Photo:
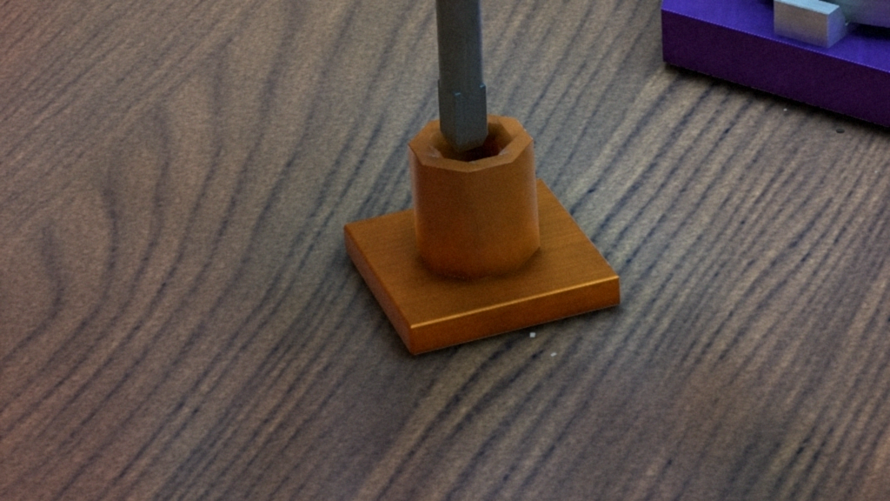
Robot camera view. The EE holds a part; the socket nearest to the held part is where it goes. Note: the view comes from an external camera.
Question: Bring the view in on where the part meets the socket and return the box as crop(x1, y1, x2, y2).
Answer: crop(390, 40, 570, 220)
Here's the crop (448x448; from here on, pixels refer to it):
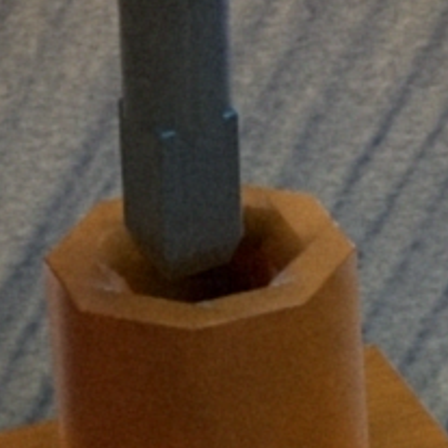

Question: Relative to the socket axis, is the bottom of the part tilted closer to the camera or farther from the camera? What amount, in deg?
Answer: Farther, 3°

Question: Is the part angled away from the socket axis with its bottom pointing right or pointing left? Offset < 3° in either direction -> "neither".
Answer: neither

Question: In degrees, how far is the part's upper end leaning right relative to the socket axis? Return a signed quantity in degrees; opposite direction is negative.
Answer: +2

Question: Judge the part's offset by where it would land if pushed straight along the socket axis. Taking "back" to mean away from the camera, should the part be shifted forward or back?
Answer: back

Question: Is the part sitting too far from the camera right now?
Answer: No
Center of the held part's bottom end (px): (184,258)
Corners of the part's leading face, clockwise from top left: (131,252), (199,229), (238,264), (169,287)
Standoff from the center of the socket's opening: 1.1 mm
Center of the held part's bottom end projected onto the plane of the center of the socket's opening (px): (185,269)
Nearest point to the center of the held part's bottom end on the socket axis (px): (198,240)
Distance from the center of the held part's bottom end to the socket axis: 3.4 mm
